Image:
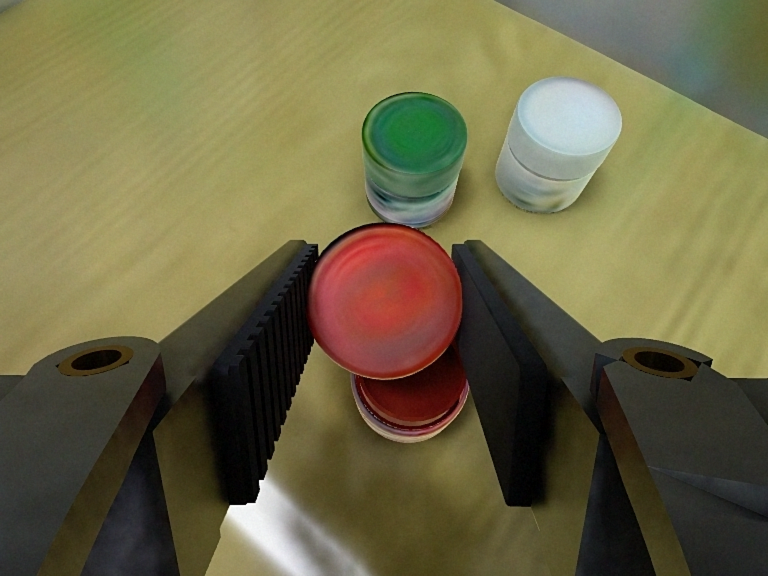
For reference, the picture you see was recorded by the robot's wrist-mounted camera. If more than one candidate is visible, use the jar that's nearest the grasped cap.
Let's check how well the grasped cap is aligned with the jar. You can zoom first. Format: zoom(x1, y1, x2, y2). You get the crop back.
zoom(240, 230, 560, 550)
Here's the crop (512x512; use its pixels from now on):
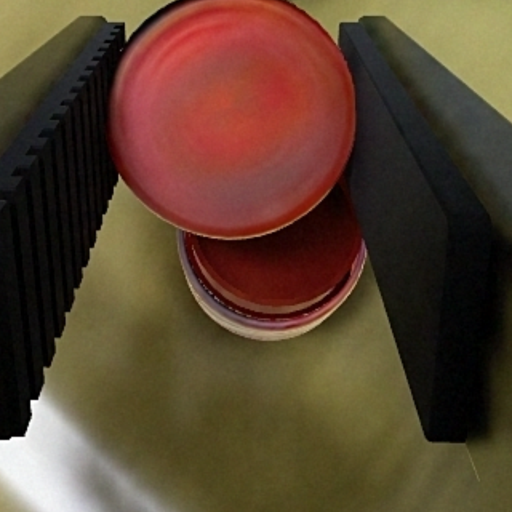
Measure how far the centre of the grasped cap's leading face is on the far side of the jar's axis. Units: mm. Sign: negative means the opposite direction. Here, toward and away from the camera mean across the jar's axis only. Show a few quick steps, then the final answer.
Lower end at (231, 121), jar at (275, 215)
Gap along the axis ≈ 15.2 mm
Pushed straight on, it lands at (231, 154)
Its miss has a component of 56.0 px farther from the camera
Scale that way ≈ 5.98 px/mm
Offset = 56.0 / 5.98 = 9.4 mm
So: +9.4
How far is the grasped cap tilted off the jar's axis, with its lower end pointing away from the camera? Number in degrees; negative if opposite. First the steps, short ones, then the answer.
Lower end at (231, 121)
10 mm back along its center line: (230, 110)
If it were straight, that would be at (231, 94)
The difference has a component of 15.5 px closer to the camera
At about 6.98 px/mm, that's 15.5 / 6.98 = 2.2 mm
Its top leans asin(2.2 / 10) = 13° that way, so its lower end points farther from the camera
So: +13
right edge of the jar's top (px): (364, 225)
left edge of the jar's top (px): (188, 206)
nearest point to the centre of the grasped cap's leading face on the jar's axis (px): (282, 189)
